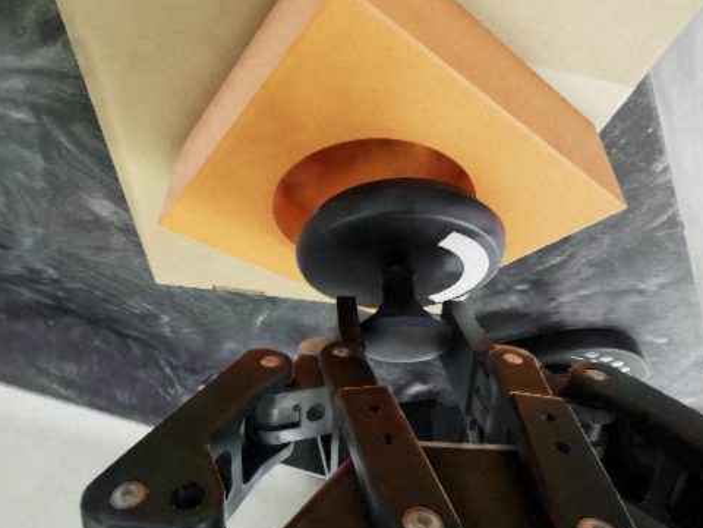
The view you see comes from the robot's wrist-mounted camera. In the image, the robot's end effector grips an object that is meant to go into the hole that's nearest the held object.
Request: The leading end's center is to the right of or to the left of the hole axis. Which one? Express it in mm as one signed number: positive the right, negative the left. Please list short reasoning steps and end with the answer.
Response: Leading end at (395, 234), hole at (371, 214)
Gap along the axis ≈ 6.9 mm
Pushed straight in, it lands at (394, 220)
Its miss has a component of 23.2 px to the right
Scale that way ≈ 2.62 px/mm
Offset = 23.2 / 2.62 = 8.9 mm
=> 8.9

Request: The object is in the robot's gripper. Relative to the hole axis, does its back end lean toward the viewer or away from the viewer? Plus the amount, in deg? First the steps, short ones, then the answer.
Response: If it were straight, the object would be seen about 54° from end-on
It's seen about 57° from end-on
Its back end leans 57 - 54 = 3° away from the viewer, so its leading end points toward the viewer
=> away, 3°

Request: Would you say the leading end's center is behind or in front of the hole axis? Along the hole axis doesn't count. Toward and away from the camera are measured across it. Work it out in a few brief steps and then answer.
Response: Leading end at (395, 234), hole at (371, 214)
Gap along the axis ≈ 6.9 mm
Pushed straight in, it lands at (394, 220)
Its miss has a component of 7.1 px away from the viewer
Scale that way ≈ 1.61 px/mm
Offset = 7.1 / 1.61 = 4.4 mm
=> behind

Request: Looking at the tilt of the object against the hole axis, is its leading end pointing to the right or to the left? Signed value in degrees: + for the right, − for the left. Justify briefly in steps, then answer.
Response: Leading end at (395, 234)
30 mm back along its center line: (400, 306)
If it were straight, that would be at (398, 304)
The difference has a component of 1.3 px to the right
At about 2.93 px/mm, that's 1.3 / 2.93 = 0.4 mm
Its back end leans asin(0.4 / 30) = 1° that way, so its leading end points to the left
=> -1
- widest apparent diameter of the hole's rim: 204 px
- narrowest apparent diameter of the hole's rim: 129 px
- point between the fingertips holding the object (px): (396, 323)
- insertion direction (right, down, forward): [0.07, -0.83, 0.55]
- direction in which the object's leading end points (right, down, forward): [0.05, -0.86, 0.50]
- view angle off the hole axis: 51°
